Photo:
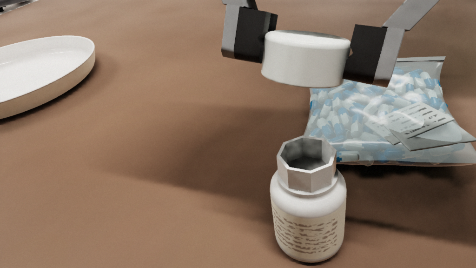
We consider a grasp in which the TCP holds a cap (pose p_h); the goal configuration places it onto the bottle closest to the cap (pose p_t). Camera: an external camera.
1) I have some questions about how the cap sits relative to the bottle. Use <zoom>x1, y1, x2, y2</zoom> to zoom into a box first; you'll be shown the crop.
<zoom>230, 10, 440, 220</zoom>
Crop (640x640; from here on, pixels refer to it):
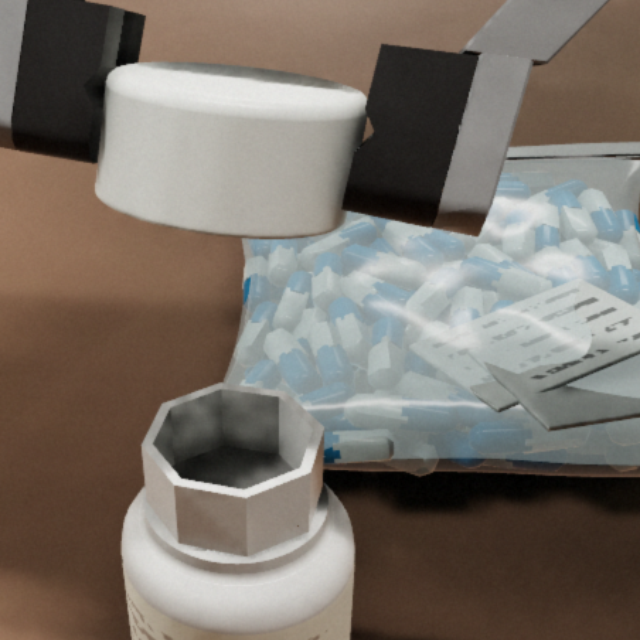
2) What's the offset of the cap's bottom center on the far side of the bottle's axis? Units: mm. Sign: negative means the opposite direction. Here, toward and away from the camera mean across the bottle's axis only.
3
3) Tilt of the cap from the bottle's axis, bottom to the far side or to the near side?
near side
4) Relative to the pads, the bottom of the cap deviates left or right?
right
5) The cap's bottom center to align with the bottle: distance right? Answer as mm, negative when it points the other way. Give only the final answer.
1
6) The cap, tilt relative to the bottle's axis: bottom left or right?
left
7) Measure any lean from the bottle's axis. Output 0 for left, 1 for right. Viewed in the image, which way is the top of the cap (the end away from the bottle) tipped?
1
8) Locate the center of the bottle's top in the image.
(232,436)
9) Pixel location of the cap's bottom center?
(218,203)
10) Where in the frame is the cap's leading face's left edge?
(95,189)
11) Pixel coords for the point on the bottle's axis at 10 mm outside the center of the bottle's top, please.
(230,376)
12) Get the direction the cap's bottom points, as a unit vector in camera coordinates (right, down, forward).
[-0.07, 0.91, 0.41]
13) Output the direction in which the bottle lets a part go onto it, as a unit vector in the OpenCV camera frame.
[0.14, 0.80, 0.58]
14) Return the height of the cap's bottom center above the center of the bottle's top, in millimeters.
33 mm
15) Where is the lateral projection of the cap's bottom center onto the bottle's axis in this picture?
(225,216)
